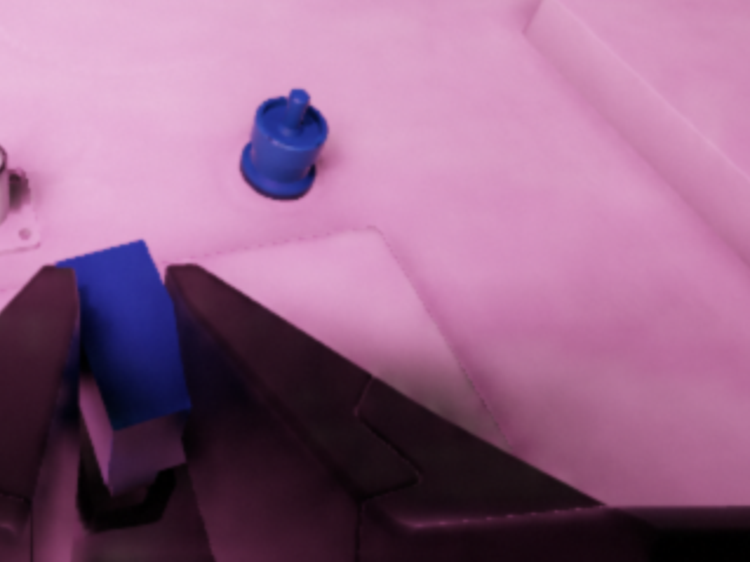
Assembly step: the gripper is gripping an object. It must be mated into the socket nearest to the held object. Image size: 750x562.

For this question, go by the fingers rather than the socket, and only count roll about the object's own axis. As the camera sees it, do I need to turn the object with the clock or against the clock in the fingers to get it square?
with
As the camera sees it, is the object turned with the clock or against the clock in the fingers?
against
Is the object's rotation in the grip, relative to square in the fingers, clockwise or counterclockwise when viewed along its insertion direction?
Counterclockwise
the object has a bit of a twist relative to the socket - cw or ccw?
ccw
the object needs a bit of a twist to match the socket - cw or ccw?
cw
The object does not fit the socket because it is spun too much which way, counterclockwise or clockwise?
counterclockwise
